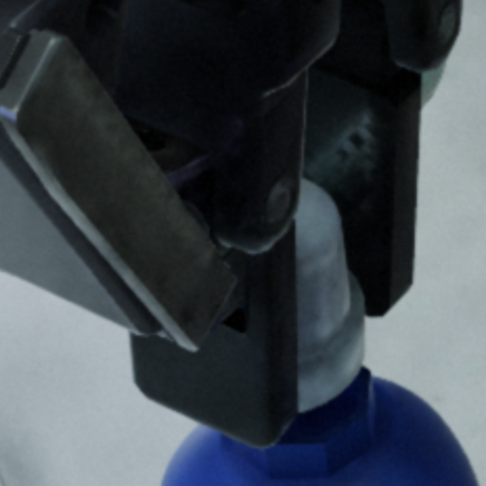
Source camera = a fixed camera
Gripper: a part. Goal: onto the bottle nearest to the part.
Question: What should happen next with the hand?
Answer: Tilt the part's upper end 6 degrees left, pivoting on its bottom. Shift the part 2.7 mm right and 3.6 mm closer to the camera. Then push it straight on.
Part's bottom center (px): [271, 352]
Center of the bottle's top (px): [299, 392]
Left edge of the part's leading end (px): [176, 361]
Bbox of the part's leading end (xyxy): [176, 287, 364, 419]
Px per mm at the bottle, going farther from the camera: 5.4
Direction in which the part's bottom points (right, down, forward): [-0.02, 0.69, 0.73]
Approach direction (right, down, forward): [0.08, 0.69, 0.72]
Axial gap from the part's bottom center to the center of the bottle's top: 4.7 mm
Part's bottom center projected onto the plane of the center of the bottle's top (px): [275, 377]
